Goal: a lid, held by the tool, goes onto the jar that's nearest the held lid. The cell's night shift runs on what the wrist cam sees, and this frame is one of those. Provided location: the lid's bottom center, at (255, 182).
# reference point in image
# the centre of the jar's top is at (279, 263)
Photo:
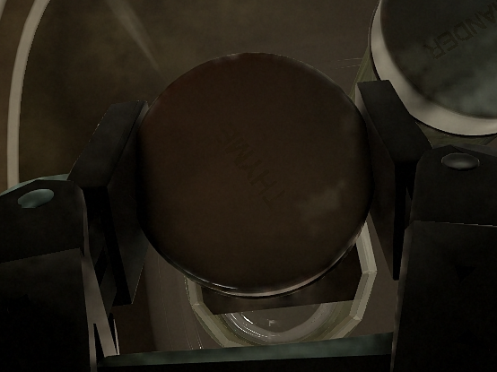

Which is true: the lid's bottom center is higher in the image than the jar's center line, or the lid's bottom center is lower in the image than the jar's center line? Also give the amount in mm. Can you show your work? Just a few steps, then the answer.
Bottom at (255, 182), jar at (279, 263)
Gap along the axis ≈ 3.4 mm
Pushed straight on, it lands at (256, 185)
Its miss has a component of 77.6 px toward the top of the picture
Scale that way ≈ 5.03 px/mm
Offset = 77.6 / 5.03 = 15.4 mm
Answer: 15.4 mm higher

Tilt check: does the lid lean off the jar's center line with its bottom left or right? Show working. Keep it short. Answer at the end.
Bottom at (255, 182)
10 mm back along its center line: (252, 171)
If it were straight, that would be at (254, 172)
The difference has a component of 2.1 px left
At about 5.54 px/mm, that's 2.1 / 5.54 = 0.4 mm
Its top leans asin(0.4 / 10) = 2° that way, so its bottom points right
Answer: right
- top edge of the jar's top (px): (279, 169)
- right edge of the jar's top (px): (376, 263)
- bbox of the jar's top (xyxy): [183, 169, 374, 364]
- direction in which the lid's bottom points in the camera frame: [0.05, 0.24, 0.97]
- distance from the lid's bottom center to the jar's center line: 16.1 mm
